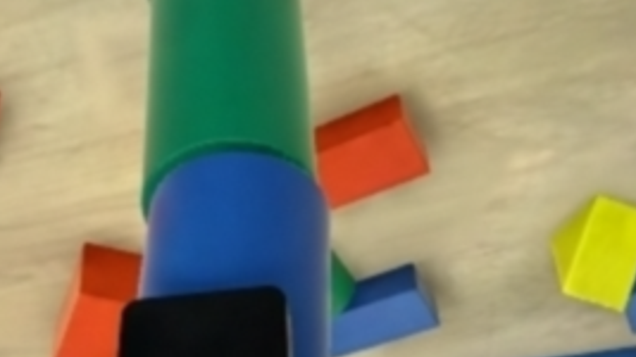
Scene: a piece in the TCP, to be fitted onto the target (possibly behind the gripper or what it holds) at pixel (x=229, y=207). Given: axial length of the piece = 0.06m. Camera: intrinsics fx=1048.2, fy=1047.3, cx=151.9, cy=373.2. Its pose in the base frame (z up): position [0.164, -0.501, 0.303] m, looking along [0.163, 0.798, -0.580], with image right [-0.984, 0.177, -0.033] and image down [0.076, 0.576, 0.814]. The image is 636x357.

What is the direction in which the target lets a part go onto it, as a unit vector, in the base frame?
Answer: [0.00, 0.00, -1.00]
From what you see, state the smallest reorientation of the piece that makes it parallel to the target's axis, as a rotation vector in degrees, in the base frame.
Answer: [0, -4, 0]
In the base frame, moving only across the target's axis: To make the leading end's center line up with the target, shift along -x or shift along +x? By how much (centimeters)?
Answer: +x, 0.2 cm
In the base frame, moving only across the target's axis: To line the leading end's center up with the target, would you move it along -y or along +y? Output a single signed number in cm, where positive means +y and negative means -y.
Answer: 0.0
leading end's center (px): (239, 216)
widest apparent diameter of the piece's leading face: 180 px
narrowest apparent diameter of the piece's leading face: 125 px
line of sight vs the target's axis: 46 degrees
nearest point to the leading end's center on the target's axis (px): (229, 218)
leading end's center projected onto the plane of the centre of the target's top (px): (239, 205)
